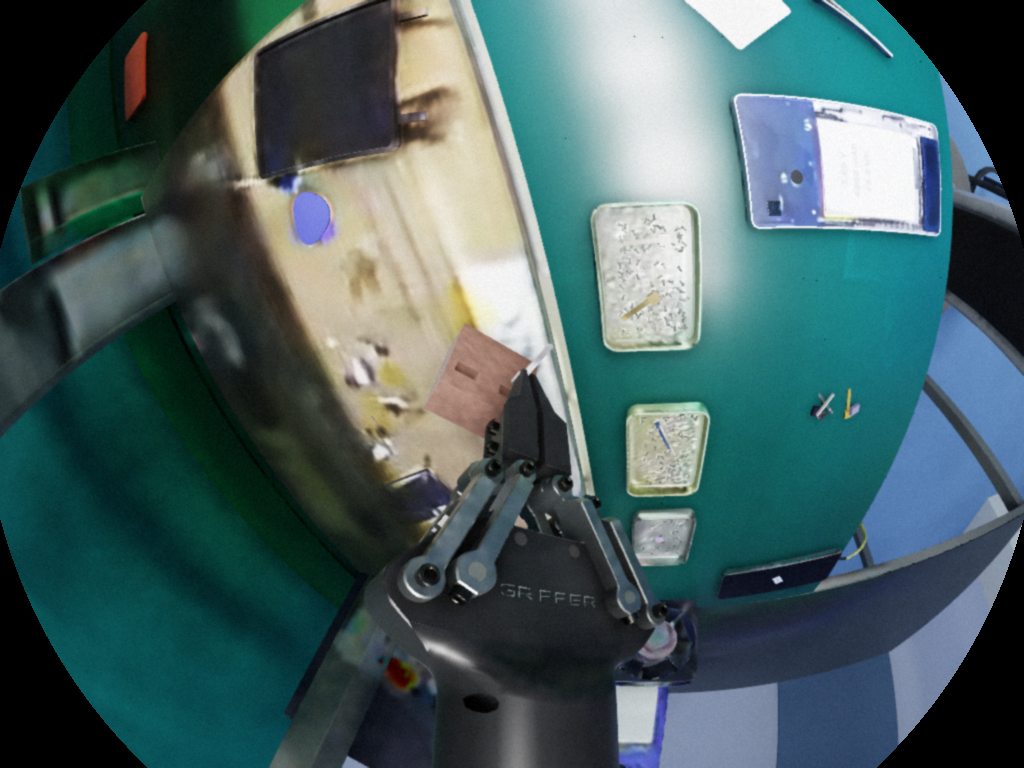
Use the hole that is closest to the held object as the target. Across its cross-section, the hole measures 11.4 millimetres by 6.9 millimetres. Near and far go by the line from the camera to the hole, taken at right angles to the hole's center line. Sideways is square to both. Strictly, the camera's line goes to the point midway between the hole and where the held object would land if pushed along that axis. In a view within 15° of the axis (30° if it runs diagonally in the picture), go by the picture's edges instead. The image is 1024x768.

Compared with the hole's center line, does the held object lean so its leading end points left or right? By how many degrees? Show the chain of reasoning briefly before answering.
Leading end at (517, 384)
20 mm back along its center line: (540, 357)
If it were straight, that would be at (540, 357)
The difference has a component of 0.4 px right
At about 2.13 px/mm, that's 0.4 / 2.13 = 0.2 mm
Its back end leans asin(0.2 / 20) = 1° that way, so its leading end points left
So: left, 1°

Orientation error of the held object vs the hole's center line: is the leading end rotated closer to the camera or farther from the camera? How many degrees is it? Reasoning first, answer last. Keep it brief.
If it were straight, the held object would be seen about 55° from end-on
It's seen about 56° from end-on
Its back end leans 56 - 55 = 1° farther from the camera, so its leading end points closer to the camera
So: closer, 1°

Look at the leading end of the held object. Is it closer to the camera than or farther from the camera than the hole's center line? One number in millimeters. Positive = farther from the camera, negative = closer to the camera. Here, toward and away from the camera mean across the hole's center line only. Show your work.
Leading end at (517, 384), hole at (509, 393)
Gap along the axis ≈ 3.8 mm
Pushed straight in, it lands at (513, 389)
Its miss has a component of 6.5 px farther from the camera
Scale that way ≈ 1.2 px/mm
Offset = 6.5 / 1.2 = 5.4 mm
So: 5.4
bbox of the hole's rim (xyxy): [498, 384, 519, 403]
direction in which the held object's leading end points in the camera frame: [-0.54, 0.63, 0.56]
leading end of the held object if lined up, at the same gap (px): (513, 389)
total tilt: 2°
